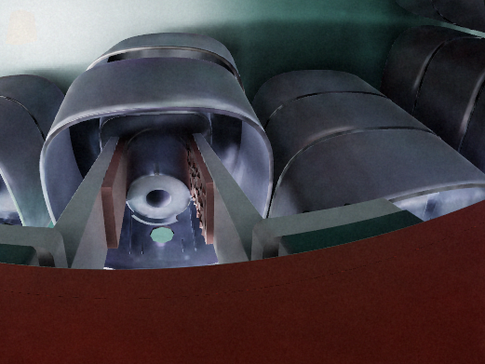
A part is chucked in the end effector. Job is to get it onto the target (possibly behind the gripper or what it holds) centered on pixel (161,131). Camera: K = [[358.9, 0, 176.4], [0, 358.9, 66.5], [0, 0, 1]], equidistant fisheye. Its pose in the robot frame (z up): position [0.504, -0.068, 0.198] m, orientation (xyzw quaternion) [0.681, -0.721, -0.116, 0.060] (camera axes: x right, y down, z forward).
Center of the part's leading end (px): (156, 140)
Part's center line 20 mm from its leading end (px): (157, 168)
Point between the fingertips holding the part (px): (156, 159)
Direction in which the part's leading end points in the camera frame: [-0.07, -0.39, 0.92]
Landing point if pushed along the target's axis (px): (158, 131)
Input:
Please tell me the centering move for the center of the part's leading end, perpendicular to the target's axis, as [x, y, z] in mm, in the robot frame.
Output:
[-0.2, -1.4, 0.0]
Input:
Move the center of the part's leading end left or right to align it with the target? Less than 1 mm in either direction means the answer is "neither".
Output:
Right
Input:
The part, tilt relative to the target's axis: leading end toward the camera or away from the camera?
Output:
Toward
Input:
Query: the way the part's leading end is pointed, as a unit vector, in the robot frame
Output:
[0.16, 0.13, -0.98]
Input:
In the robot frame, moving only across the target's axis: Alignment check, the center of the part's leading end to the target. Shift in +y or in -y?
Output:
-y
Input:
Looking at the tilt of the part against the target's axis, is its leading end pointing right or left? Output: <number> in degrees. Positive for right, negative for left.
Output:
-10.0
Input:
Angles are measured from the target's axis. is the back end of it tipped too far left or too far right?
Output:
right
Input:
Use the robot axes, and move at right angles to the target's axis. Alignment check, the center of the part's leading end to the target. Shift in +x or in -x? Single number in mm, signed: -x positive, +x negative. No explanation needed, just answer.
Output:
0
